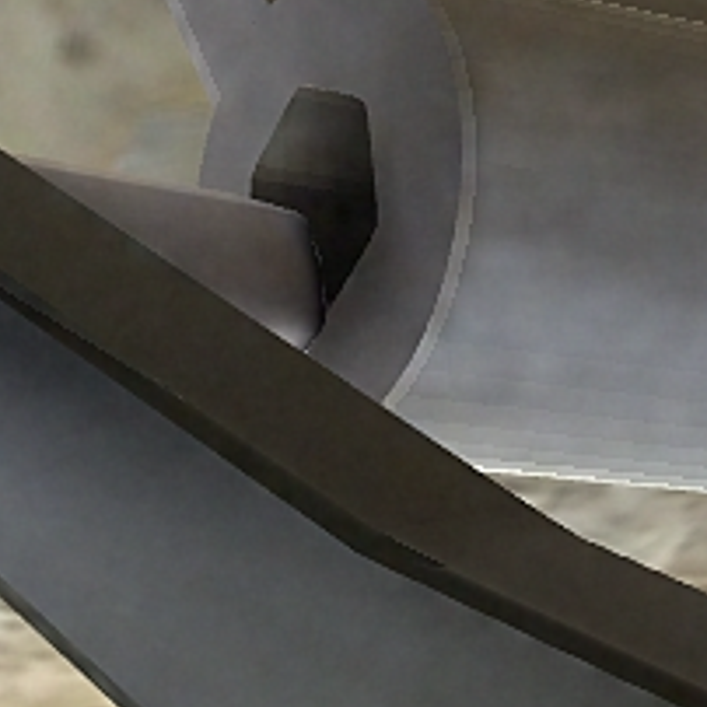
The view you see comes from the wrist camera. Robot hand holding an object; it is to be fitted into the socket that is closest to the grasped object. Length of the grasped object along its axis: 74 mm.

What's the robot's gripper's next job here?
Tilt the object's back end 23.0 degrees farther from the camera, pivoting on its leading end. Shift the object 5 mm up in the image and 2 mm farther from the camera. Then slide it straight in.
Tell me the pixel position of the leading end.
(252, 294)
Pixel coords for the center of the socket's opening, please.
(309, 200)
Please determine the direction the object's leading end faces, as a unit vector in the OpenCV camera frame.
[0.73, 0.12, 0.67]
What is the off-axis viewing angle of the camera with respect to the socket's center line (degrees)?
59.2
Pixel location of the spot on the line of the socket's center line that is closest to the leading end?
(247, 191)
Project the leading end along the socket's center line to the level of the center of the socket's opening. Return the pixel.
(314, 302)
